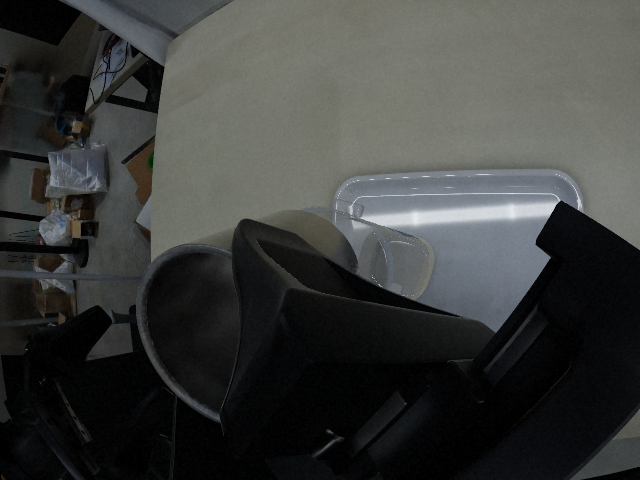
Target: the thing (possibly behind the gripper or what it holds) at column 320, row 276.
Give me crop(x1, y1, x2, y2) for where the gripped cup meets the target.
crop(70, 20, 430, 380)
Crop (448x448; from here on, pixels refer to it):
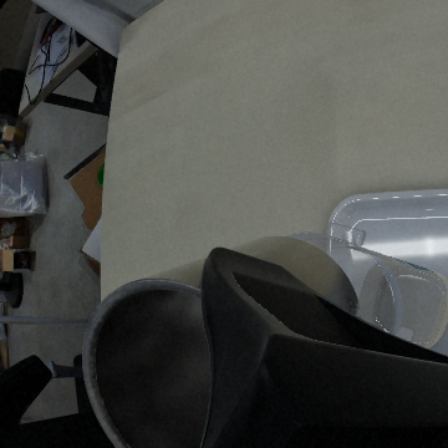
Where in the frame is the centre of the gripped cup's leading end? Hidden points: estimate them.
(279, 317)
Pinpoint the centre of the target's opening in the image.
(311, 318)
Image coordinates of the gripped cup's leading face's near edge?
(358, 303)
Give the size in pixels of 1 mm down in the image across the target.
2.2
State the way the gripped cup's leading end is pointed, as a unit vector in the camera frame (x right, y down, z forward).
[0.27, -0.21, 0.94]
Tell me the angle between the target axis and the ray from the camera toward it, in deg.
30
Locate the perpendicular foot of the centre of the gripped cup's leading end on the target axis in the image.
(289, 321)
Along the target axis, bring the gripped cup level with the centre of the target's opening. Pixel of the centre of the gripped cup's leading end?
(302, 315)
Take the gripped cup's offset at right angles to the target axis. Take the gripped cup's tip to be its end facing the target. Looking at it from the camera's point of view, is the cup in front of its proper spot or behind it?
behind
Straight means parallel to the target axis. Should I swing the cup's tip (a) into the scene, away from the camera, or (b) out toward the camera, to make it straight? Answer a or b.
b
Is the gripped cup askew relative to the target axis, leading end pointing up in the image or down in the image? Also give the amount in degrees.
16 degrees up
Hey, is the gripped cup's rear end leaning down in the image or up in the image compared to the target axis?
down
